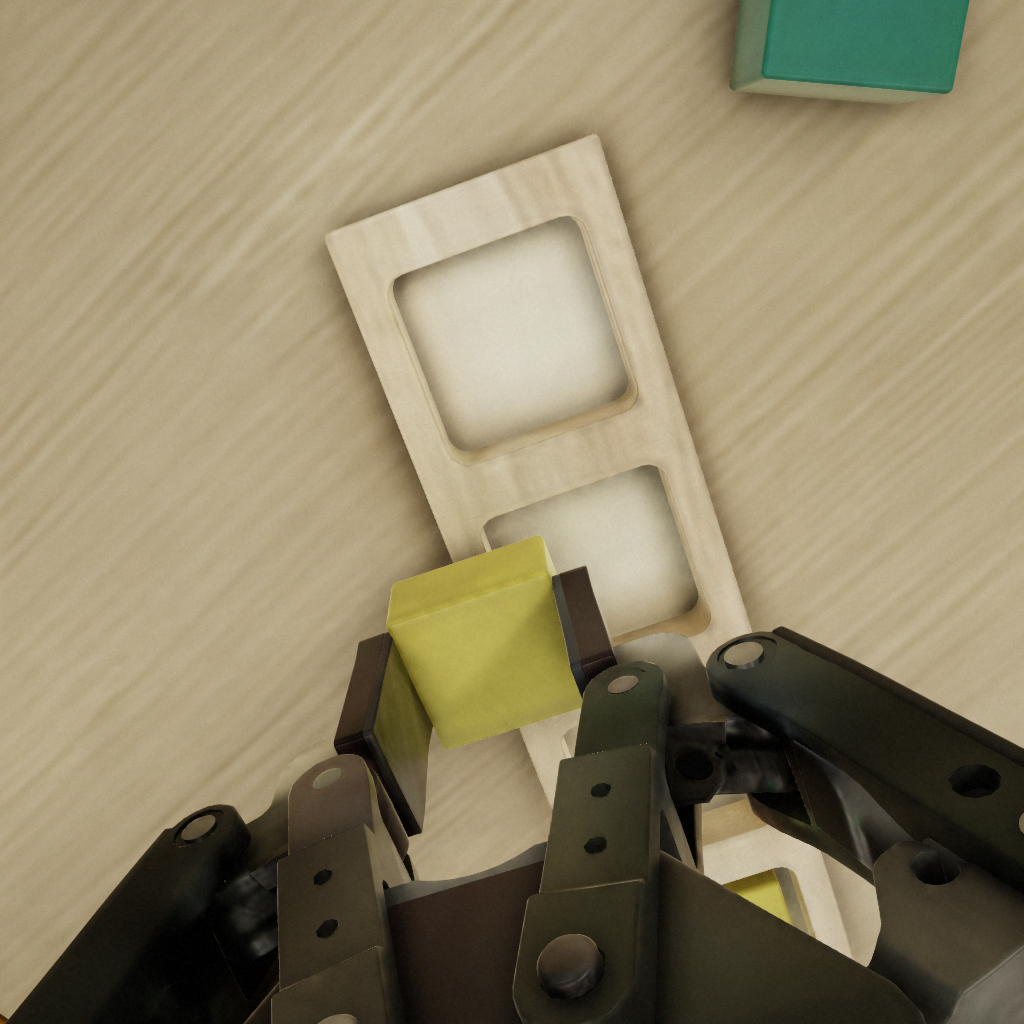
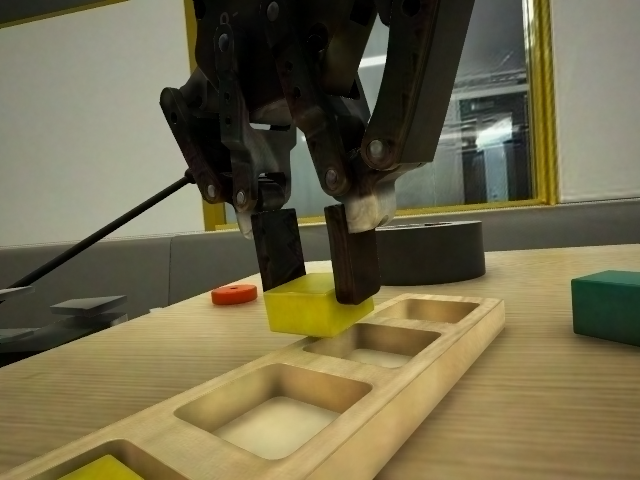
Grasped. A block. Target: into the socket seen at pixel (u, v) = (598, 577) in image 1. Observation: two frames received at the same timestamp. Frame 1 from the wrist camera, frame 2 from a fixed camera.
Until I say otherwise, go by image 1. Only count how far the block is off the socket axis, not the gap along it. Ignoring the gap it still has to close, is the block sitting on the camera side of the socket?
No

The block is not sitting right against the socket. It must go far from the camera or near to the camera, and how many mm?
Near to the camera, by 3.5 mm.

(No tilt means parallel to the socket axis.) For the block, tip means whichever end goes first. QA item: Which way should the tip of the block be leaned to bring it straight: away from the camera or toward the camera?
The tip should be leaned 6.3° away from the camera.

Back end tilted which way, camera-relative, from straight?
Away from the camera.

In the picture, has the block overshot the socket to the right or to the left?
It has overshot to the left.
